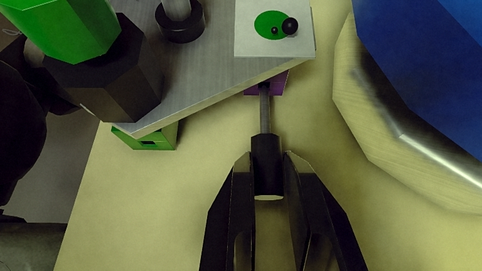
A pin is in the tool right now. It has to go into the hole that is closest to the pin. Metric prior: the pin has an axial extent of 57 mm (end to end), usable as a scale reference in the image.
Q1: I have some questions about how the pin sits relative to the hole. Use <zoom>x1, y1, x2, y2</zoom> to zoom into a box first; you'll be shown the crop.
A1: <zoom>210, 60, 310, 160</zoom>
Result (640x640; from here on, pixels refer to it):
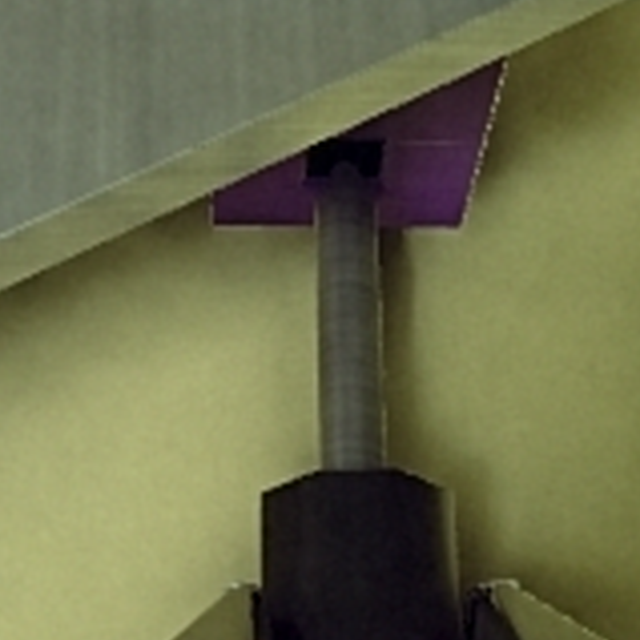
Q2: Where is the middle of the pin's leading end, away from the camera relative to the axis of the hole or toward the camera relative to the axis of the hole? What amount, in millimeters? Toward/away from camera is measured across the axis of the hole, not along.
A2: 2.0 mm toward
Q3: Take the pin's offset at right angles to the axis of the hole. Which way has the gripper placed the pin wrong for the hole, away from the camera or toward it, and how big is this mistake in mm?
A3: Toward the camera, 2.0 mm.
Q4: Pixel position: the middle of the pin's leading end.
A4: (344, 166)
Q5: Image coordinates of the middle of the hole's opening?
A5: (345, 163)
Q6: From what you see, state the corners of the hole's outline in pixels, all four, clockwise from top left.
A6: (309, 141), (385, 141), (380, 184), (306, 183)
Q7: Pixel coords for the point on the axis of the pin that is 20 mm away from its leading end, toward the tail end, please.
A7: (350, 390)
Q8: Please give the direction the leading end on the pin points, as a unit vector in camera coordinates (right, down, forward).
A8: [0.01, -0.93, 0.38]
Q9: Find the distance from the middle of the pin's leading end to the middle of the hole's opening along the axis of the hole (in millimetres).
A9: 1.6
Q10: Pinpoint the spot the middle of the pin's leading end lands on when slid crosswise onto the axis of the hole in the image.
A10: (345, 179)
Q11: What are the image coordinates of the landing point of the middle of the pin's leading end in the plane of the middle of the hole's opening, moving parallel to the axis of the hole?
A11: (343, 149)
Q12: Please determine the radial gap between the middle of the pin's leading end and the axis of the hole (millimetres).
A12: 2.0
